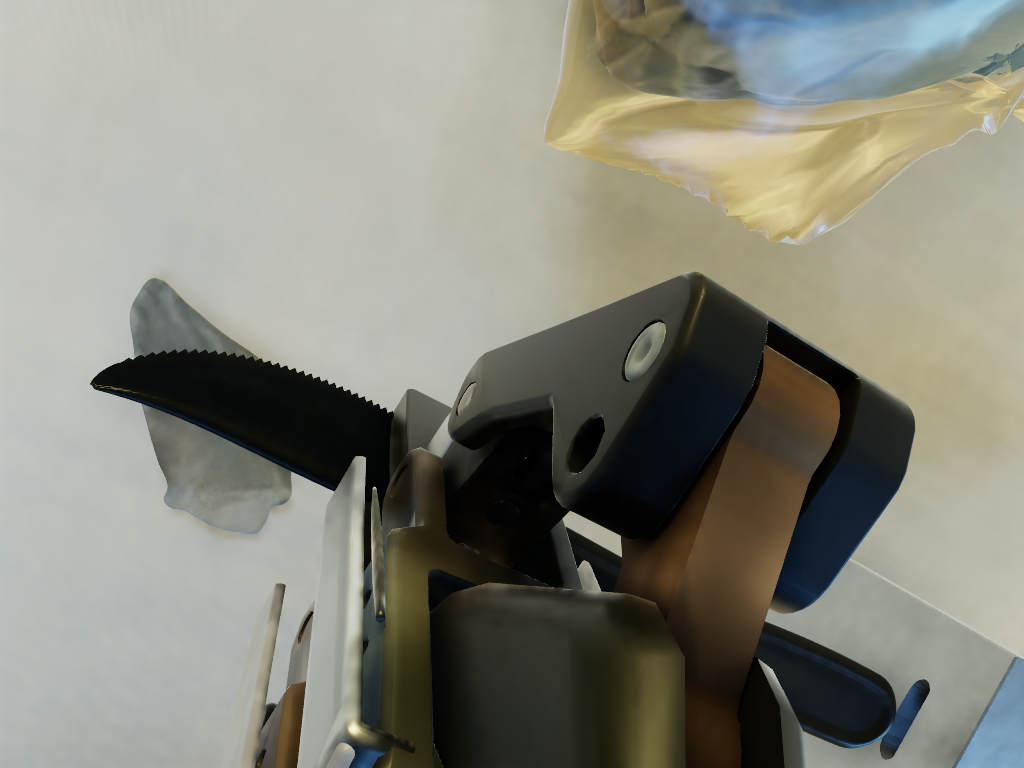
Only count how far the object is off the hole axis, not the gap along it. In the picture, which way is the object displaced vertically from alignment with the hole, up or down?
Down

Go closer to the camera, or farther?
Farther.

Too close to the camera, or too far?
Too close.
